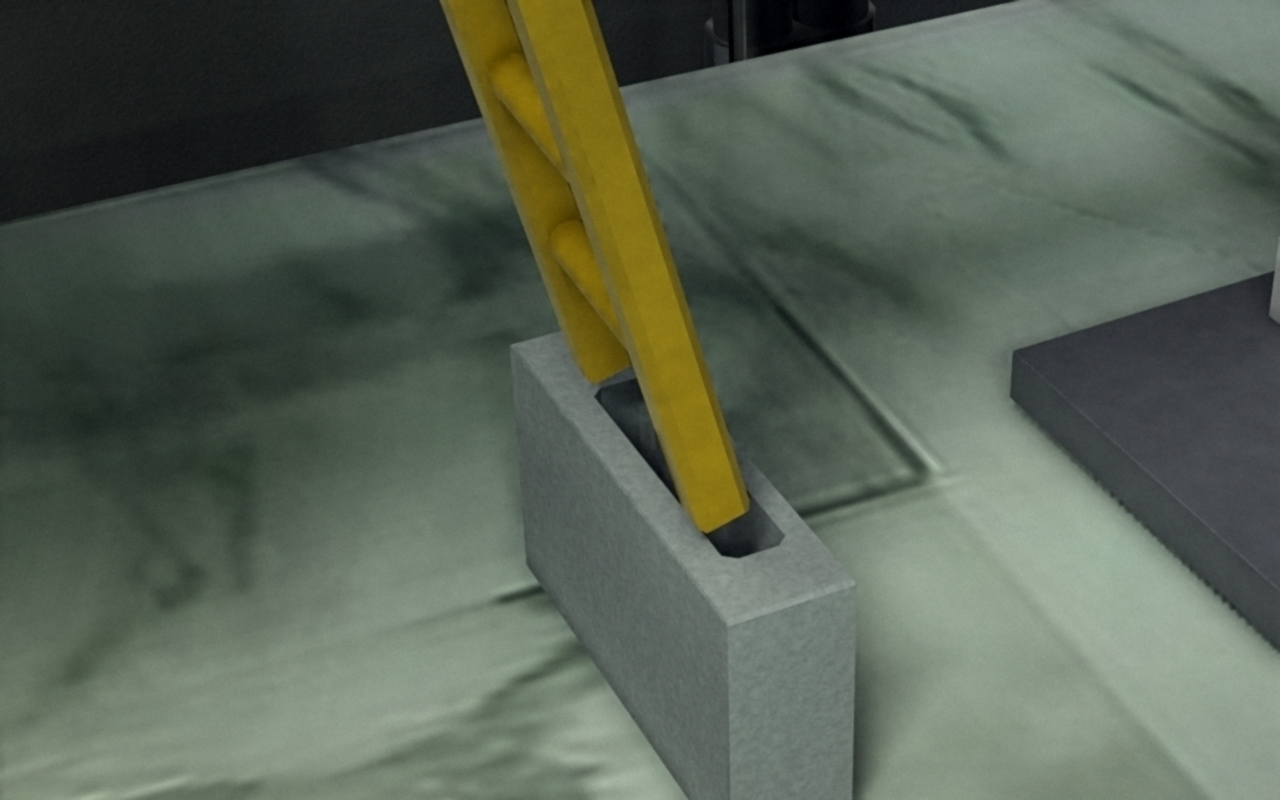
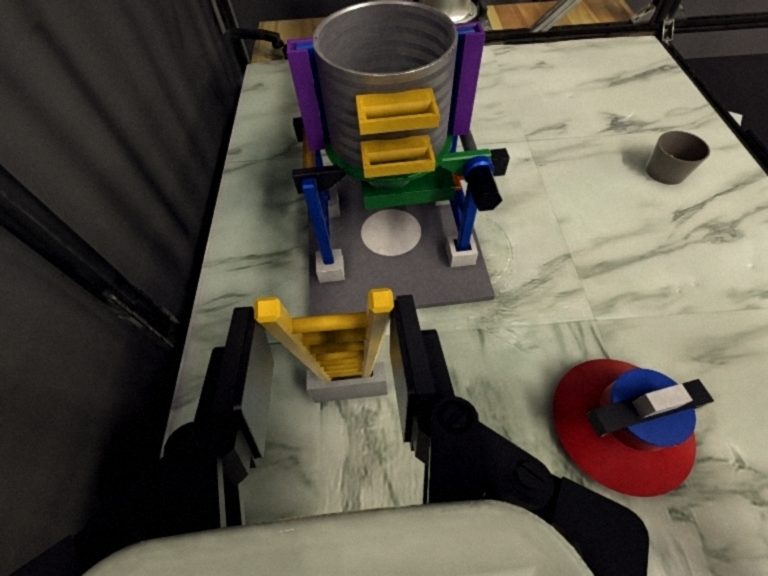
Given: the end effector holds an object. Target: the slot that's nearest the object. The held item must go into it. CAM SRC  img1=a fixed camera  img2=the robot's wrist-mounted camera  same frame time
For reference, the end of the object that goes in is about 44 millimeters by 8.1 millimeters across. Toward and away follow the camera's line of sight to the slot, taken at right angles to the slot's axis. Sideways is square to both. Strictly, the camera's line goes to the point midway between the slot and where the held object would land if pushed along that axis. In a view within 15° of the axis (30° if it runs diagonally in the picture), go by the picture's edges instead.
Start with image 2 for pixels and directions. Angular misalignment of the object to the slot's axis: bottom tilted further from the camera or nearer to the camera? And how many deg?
16 degrees further
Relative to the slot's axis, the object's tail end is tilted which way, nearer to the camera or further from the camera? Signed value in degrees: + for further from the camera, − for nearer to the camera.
-16
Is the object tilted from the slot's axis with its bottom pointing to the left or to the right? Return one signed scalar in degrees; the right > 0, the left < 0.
0
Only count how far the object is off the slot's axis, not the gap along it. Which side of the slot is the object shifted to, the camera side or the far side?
The camera side, 2.3 mm.
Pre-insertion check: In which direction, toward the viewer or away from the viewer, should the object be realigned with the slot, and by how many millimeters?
Away from the viewer, 2.3 mm
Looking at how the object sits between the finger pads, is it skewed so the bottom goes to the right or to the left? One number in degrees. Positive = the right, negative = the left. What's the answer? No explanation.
0
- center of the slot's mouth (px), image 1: (685, 463)
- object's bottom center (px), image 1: (660, 435)
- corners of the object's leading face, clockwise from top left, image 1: (571, 362), (618, 337), (756, 514), (705, 542)
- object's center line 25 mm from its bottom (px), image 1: (617, 309)
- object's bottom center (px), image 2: (346, 375)
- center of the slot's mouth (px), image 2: (349, 374)
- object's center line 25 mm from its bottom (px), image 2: (345, 373)
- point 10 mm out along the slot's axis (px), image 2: (347, 370)
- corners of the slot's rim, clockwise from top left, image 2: (324, 372), (372, 366), (373, 376), (325, 381)
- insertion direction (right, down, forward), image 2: [0.04, 0.53, 0.85]
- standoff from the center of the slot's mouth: 4.5 mm
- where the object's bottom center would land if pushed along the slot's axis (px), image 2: (347, 377)
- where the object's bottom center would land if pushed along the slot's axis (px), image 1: (661, 461)
